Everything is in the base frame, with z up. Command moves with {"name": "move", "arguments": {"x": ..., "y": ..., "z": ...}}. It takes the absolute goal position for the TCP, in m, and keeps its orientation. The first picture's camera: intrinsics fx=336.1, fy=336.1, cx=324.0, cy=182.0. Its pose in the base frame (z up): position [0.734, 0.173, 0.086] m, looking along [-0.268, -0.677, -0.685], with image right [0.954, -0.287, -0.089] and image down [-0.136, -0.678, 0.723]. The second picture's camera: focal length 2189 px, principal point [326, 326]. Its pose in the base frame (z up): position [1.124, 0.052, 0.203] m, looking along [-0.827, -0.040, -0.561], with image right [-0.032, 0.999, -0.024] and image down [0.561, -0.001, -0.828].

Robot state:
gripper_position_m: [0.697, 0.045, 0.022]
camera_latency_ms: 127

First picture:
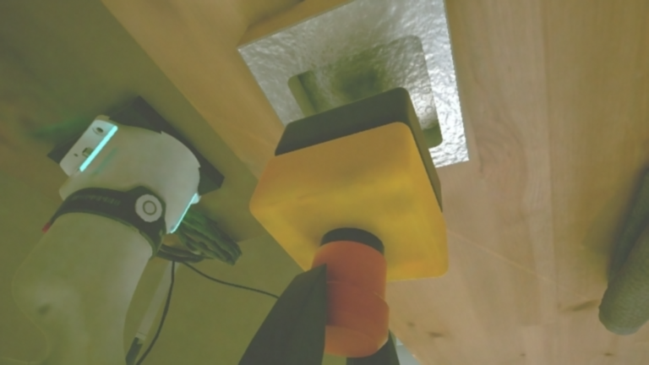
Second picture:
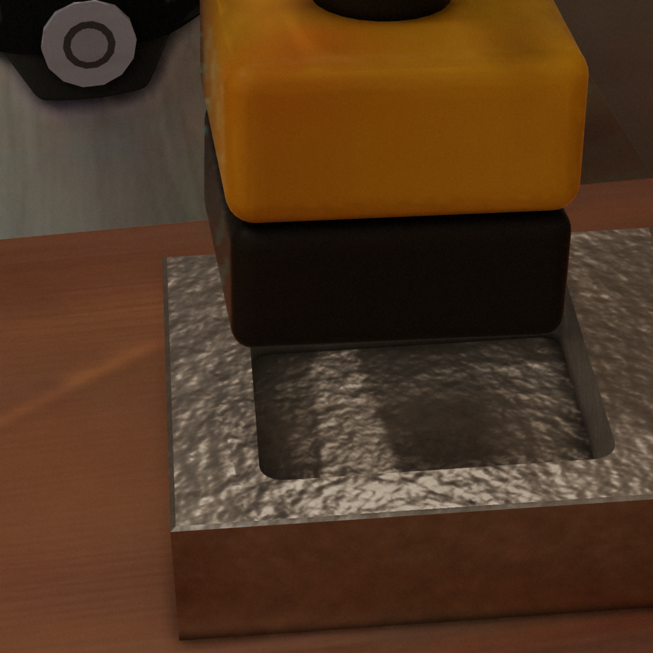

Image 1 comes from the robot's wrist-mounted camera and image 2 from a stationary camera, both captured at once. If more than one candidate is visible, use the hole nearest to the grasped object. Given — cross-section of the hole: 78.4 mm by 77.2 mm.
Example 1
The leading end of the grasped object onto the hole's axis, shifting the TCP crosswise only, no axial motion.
{"name": "move", "arguments": {"x": 0.701, "y": 0.055, "z": 0.022}}
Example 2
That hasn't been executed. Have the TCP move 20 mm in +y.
{"name": "move", "arguments": {"x": 0.697, "y": 0.065, "z": 0.022}}
